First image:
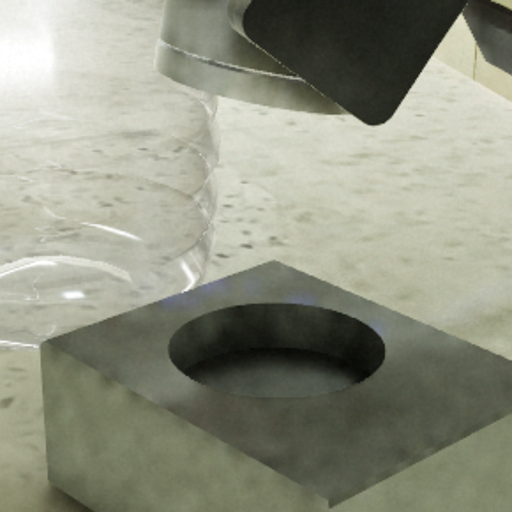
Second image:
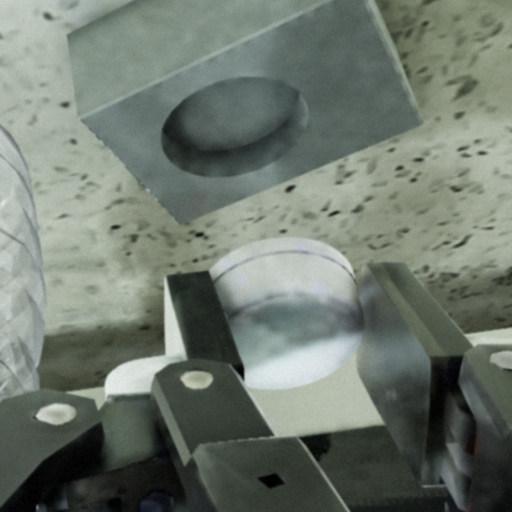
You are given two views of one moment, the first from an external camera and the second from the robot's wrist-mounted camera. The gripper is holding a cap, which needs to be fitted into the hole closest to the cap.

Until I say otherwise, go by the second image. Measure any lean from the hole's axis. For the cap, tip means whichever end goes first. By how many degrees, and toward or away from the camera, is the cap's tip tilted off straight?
12 degrees, away from the camera.
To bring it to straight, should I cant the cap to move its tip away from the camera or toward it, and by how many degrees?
Tip toward the camera, 12°
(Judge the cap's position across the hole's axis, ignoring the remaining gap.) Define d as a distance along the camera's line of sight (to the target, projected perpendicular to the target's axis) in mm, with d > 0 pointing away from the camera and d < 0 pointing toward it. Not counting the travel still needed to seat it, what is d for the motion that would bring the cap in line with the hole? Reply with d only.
-2.1
